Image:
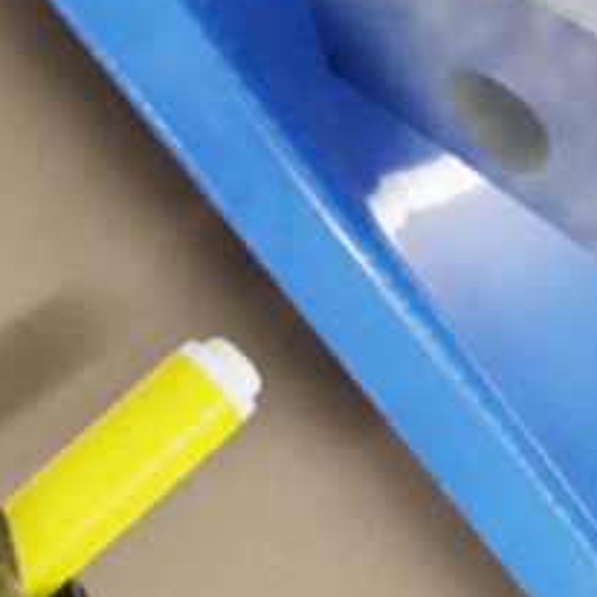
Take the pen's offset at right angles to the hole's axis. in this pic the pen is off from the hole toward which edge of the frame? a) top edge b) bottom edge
b
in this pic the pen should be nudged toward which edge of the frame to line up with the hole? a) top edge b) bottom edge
a
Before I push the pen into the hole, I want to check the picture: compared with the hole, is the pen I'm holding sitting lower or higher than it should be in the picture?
lower
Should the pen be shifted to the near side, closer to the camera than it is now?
Yes
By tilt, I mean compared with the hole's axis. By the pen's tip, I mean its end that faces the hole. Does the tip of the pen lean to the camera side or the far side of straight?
It leans to the far side, by 6.9°.
